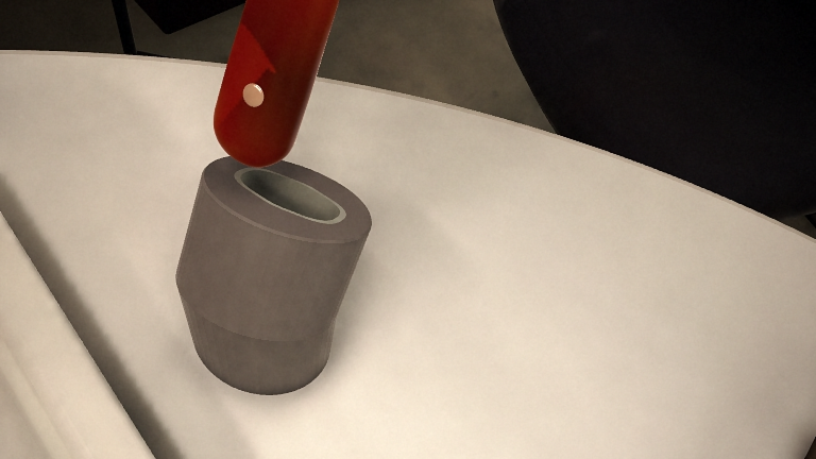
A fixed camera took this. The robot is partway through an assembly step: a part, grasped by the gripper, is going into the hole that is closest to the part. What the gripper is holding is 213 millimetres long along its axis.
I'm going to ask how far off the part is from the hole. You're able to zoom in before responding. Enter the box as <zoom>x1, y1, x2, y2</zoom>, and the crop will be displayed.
<zoom>30, 0, 420, 390</zoom>
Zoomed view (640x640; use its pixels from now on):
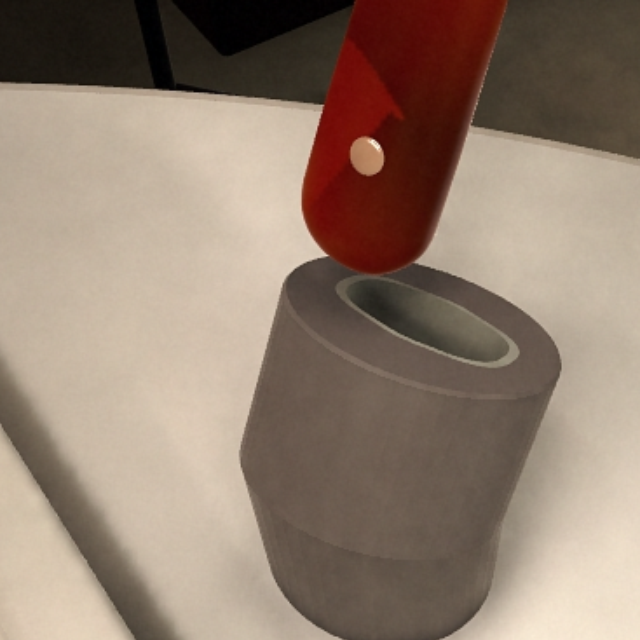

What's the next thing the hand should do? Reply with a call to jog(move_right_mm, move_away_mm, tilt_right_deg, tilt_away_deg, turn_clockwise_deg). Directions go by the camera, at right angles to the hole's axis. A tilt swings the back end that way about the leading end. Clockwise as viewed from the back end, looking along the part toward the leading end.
jog(11.4, 0.7, -1, 0, 0)
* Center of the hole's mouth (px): (428, 319)
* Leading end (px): (351, 266)
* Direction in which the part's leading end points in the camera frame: [-0.36, 0.84, 0.39]
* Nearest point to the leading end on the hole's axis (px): (437, 291)
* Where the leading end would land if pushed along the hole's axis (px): (343, 295)
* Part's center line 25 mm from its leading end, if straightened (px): (405, 81)
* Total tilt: 1°
